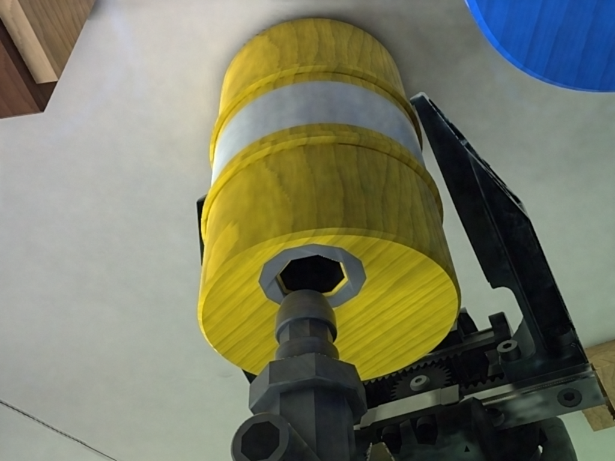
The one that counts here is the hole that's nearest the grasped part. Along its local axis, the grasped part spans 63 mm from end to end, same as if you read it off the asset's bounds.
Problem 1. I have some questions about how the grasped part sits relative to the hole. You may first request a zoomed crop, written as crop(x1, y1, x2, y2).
crop(60, 91, 430, 461)
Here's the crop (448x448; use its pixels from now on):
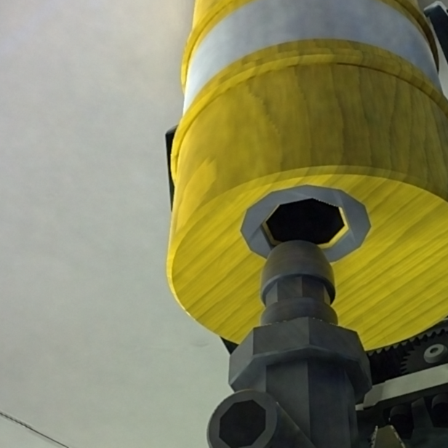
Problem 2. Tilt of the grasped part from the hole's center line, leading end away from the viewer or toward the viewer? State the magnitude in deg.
4° away
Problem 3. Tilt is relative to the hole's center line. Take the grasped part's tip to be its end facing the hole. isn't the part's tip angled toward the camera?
no
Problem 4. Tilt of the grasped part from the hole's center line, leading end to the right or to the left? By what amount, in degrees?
1° right
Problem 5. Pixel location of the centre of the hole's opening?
(305, 228)
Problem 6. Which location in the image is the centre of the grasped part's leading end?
(296, 258)
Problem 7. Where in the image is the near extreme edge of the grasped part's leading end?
(295, 237)
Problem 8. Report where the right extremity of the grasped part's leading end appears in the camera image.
(327, 256)
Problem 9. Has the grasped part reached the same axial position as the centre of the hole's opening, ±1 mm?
No
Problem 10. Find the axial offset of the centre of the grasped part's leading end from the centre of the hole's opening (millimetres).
6.3
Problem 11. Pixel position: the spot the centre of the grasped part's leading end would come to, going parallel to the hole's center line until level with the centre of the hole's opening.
(295, 229)
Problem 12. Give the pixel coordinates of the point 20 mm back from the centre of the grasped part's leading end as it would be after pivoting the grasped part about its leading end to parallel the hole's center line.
(303, 368)
